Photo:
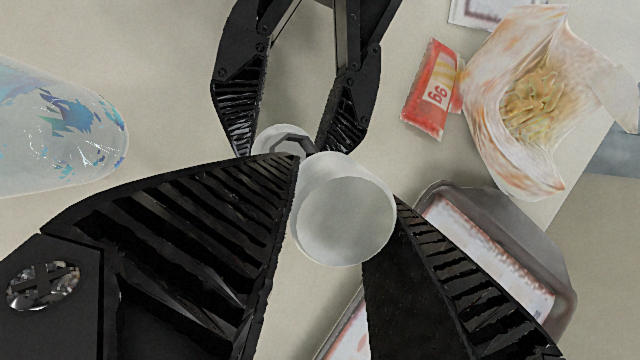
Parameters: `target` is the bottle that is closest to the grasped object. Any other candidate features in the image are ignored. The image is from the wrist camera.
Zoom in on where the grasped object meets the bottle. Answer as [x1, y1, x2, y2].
[250, 100, 400, 250]
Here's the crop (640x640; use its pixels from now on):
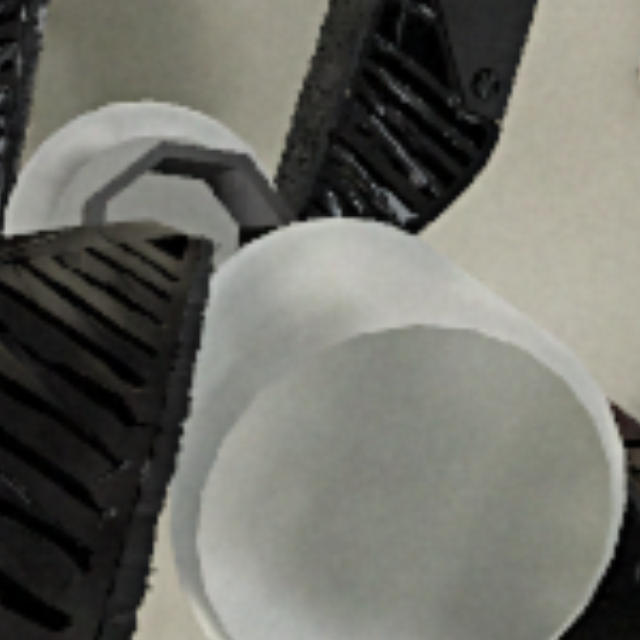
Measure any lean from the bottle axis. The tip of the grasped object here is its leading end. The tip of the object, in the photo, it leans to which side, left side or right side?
right
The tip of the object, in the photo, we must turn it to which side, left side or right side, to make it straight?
left
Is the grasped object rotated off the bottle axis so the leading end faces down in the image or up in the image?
Up
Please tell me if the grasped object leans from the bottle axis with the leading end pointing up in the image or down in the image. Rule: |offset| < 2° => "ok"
Up
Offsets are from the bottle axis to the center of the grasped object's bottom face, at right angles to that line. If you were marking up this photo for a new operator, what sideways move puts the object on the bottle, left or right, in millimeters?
Left, 9 mm
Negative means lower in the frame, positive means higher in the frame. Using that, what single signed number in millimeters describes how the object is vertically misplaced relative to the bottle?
-10 mm
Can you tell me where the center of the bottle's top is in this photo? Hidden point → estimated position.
(193, 251)
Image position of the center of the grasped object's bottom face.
(334, 379)
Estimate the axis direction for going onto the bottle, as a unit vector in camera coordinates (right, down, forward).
[-0.25, -0.11, 0.96]
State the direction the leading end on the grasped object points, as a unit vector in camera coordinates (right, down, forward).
[-0.13, -0.28, 0.95]
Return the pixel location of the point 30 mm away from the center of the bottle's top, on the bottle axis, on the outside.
(259, 257)
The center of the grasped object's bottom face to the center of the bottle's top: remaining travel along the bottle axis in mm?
Hard to tell when looking along the axis: roughly 13 to 24 mm. A look from the side would help.
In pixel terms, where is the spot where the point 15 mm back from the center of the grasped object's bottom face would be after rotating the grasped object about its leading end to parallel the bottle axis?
(397, 411)
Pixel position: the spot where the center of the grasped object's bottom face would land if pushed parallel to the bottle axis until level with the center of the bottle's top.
(283, 354)
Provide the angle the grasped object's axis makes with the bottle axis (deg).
12
